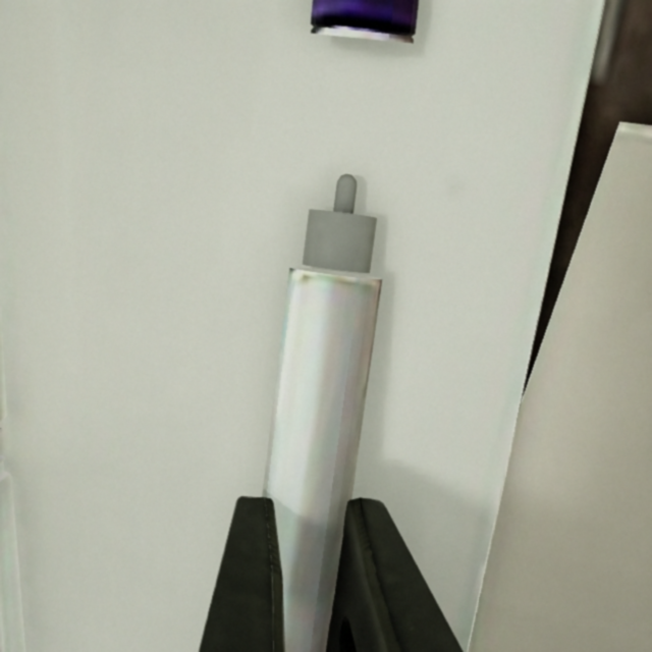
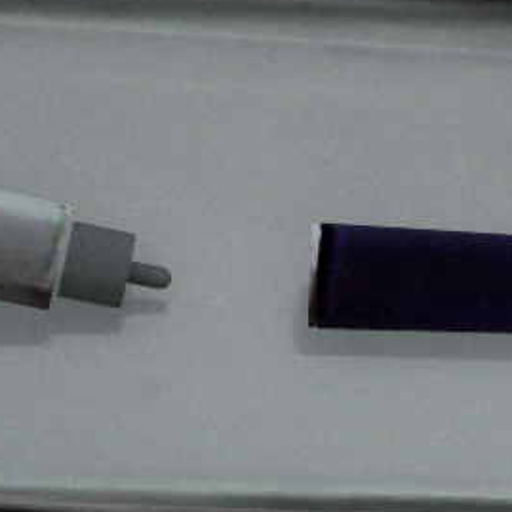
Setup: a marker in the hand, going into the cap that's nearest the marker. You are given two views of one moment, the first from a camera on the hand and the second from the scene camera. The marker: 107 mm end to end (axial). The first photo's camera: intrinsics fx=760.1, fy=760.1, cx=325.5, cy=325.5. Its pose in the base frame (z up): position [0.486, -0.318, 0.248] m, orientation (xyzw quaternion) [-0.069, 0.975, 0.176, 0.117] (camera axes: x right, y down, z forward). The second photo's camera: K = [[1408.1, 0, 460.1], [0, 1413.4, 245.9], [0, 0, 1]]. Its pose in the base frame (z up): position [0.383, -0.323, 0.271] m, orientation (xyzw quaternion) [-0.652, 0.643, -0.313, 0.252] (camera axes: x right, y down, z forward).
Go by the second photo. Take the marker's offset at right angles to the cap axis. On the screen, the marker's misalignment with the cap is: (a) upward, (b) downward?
(b) downward
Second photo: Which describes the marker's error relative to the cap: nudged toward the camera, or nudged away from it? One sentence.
It's nudged away from the camera.
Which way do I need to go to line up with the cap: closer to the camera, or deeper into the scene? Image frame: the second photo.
Closer to the camera.
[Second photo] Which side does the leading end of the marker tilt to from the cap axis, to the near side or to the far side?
far side
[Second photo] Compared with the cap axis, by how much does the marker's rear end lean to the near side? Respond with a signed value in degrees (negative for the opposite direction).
+11
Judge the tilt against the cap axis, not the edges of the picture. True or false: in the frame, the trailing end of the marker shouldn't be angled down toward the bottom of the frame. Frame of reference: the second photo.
False
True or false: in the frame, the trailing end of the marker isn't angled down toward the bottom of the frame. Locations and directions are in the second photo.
True
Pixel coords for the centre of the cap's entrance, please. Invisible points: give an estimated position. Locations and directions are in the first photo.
[361, 38]
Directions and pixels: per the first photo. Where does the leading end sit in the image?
[348, 173]
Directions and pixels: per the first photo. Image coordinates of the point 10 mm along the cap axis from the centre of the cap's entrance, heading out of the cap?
[353, 121]
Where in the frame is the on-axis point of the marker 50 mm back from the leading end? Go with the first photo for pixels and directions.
[302, 529]
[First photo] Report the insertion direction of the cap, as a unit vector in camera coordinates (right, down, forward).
[0.09, -0.93, -0.36]
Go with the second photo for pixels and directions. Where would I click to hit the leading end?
[171, 280]
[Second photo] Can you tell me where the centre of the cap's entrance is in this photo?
[311, 275]
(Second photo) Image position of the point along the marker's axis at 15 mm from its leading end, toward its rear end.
[46, 254]
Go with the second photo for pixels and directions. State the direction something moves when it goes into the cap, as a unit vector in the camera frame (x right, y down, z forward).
[1.00, 0.05, 0.07]
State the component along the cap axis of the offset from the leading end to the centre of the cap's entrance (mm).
17 mm
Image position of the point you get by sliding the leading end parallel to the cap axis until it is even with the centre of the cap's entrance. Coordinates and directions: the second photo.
[311, 286]
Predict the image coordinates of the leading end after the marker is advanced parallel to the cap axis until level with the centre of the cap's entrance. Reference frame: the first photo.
[362, 38]
